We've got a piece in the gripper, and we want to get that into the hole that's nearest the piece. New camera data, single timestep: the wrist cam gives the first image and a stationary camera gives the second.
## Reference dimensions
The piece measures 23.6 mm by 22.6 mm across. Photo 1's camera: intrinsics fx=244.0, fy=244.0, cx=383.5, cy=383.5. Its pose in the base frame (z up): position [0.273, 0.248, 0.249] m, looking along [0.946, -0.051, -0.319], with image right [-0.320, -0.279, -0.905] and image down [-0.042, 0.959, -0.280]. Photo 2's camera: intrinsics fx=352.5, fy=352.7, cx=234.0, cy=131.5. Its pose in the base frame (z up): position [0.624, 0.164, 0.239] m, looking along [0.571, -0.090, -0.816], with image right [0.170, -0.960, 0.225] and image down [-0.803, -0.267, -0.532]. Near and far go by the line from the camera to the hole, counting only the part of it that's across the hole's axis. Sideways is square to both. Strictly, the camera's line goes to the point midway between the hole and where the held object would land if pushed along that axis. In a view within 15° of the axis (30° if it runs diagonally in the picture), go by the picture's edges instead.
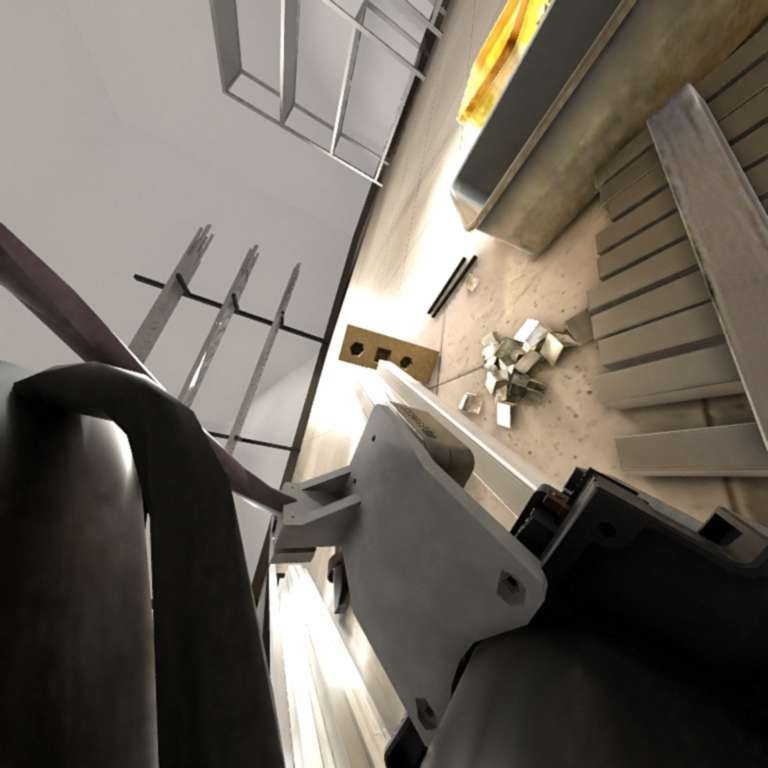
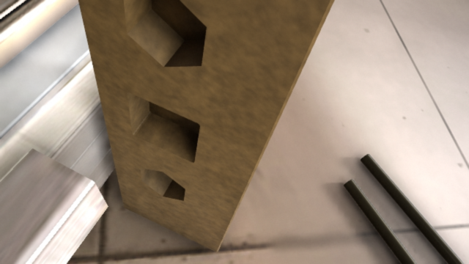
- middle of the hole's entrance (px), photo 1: (382, 356)
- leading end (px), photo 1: (383, 367)
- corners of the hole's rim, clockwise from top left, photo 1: (377, 346), (391, 350), (387, 365), (373, 362)
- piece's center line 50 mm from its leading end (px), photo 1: (393, 376)
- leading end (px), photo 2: (71, 179)
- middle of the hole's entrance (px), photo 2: (163, 130)
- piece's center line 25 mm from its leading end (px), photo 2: (14, 248)
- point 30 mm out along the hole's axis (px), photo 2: (118, 195)
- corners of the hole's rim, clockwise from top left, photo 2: (127, 91), (200, 124), (194, 163), (132, 134)
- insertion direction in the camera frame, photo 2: [0.38, -0.72, 0.58]
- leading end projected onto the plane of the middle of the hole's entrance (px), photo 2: (127, 110)
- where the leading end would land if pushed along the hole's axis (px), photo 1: (379, 364)
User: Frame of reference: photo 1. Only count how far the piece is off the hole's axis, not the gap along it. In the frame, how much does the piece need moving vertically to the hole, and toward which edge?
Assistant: 14.2 mm, toward the top edge
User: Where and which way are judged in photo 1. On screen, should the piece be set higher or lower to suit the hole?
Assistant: higher
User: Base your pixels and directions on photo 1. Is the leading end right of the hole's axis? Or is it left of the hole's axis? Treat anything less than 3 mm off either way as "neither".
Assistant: left
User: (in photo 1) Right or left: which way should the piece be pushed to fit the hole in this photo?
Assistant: It should be pushed to the right.
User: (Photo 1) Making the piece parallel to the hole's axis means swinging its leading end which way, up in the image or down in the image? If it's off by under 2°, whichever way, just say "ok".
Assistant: down
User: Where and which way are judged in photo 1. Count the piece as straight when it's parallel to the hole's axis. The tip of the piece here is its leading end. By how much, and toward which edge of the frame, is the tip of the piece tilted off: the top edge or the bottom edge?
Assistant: 4° toward the top edge
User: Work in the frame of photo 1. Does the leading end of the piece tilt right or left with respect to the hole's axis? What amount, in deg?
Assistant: left, 3°
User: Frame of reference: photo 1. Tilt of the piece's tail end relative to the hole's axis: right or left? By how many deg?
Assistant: right, 3°
